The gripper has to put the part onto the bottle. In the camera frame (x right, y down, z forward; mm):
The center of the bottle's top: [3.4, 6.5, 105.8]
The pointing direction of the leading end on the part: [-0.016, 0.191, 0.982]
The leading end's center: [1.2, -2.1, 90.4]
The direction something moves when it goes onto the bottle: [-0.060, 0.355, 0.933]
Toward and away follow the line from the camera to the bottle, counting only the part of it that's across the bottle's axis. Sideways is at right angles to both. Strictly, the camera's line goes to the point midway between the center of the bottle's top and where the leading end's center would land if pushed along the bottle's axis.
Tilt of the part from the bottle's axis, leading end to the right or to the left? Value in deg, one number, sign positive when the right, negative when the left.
0.1
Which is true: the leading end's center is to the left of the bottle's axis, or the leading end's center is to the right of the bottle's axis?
left
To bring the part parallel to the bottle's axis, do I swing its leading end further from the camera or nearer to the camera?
nearer
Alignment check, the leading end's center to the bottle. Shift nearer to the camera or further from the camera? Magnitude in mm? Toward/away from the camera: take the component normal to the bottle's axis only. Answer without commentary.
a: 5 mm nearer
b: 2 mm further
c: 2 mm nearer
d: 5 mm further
c
